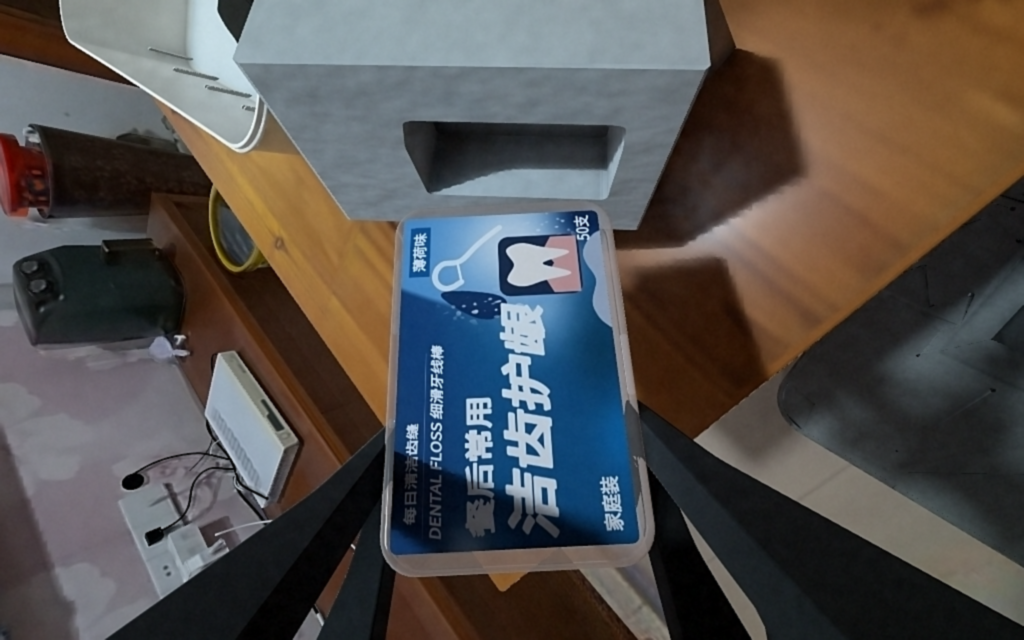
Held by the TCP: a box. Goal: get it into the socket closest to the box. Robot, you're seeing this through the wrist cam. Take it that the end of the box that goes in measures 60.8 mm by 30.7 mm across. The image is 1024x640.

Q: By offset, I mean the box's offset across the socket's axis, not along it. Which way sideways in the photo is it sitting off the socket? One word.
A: left
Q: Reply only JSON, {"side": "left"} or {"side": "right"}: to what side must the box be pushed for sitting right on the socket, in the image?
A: {"side": "right"}
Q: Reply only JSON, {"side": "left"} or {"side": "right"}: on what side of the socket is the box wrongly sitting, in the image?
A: {"side": "left"}
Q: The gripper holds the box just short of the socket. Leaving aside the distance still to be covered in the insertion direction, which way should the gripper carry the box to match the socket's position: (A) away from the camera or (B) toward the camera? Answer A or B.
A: B
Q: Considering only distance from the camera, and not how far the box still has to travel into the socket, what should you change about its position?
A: Move it closer to the camera
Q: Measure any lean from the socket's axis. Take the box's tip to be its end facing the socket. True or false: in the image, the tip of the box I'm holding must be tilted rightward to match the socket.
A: True
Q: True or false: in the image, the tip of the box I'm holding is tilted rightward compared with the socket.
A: False
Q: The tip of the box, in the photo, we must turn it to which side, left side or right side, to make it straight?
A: right
